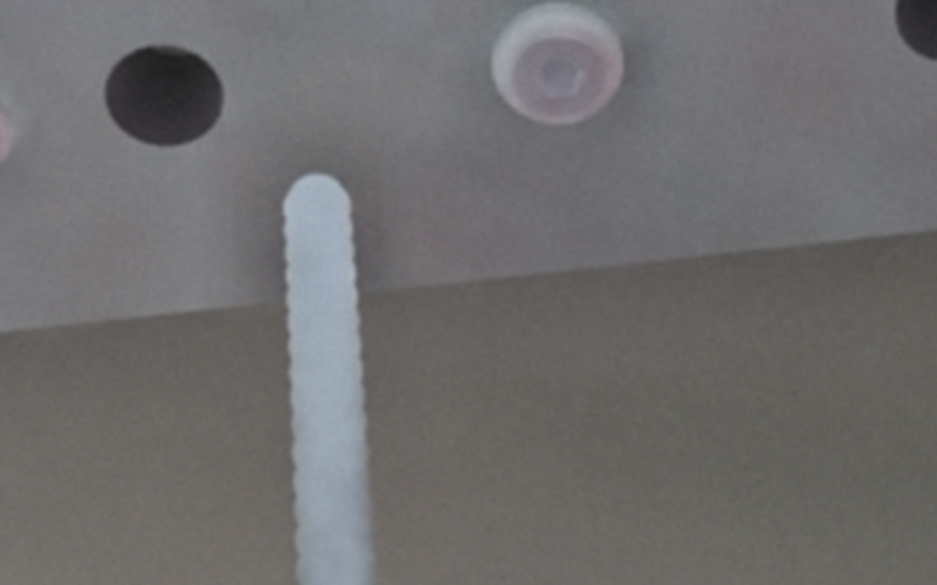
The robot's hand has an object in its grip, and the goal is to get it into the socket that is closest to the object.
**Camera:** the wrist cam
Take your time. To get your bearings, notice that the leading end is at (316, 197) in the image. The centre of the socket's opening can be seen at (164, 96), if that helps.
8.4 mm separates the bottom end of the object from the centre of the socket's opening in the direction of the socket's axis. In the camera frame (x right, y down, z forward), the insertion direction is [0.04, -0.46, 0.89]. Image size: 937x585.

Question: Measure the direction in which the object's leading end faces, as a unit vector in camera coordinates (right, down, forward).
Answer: [-0.02, -0.44, 0.90]
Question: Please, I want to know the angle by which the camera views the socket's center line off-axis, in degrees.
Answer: 33°
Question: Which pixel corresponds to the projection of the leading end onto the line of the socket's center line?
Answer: (151, 189)
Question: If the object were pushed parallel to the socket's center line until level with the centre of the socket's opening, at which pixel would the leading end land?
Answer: (320, 103)
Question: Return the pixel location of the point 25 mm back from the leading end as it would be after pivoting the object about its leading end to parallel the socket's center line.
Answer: (301, 549)
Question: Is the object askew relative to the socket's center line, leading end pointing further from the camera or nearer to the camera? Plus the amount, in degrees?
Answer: further, 1°
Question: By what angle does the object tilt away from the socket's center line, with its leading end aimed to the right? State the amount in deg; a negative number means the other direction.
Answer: -3
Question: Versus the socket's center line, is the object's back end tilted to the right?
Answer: yes
